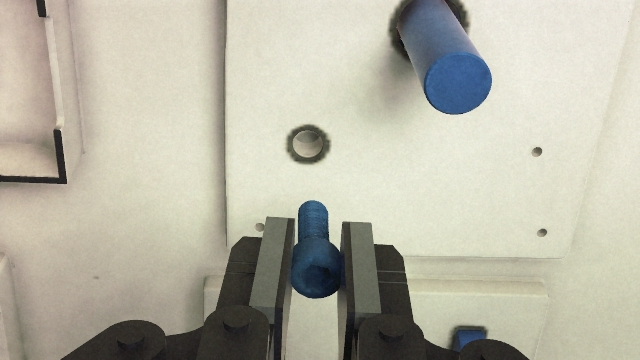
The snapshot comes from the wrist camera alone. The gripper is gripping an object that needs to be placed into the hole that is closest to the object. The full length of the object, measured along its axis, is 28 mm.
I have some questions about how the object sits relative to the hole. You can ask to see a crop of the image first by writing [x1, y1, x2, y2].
[190, 50, 430, 290]
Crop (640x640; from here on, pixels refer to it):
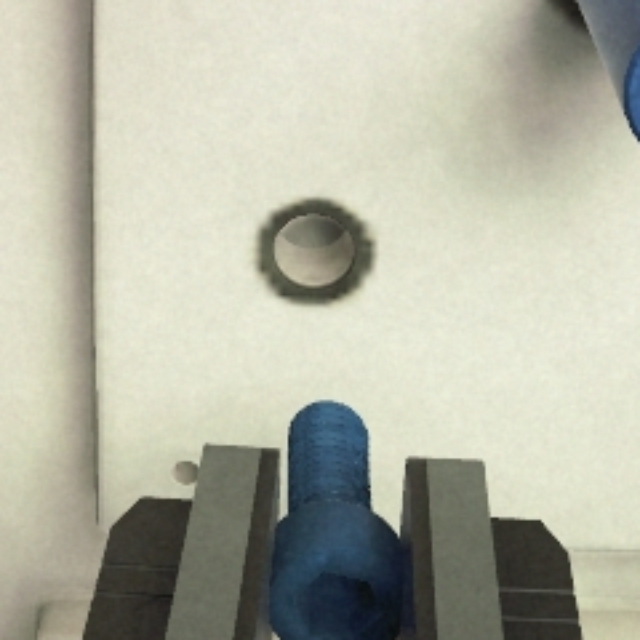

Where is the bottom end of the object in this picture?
[328, 434]

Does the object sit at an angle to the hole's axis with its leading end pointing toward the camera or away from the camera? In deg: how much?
0°

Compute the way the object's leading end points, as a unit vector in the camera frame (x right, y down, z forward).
[-0.04, -0.50, 0.86]

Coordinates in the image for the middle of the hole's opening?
[313, 253]

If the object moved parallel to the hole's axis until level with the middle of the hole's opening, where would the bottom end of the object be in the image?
[317, 276]

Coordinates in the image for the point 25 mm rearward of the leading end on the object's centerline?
[336, 589]

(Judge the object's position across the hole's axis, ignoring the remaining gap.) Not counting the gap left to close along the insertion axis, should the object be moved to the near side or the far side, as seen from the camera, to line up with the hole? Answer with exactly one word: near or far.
near

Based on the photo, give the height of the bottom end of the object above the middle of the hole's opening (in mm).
33.1 mm
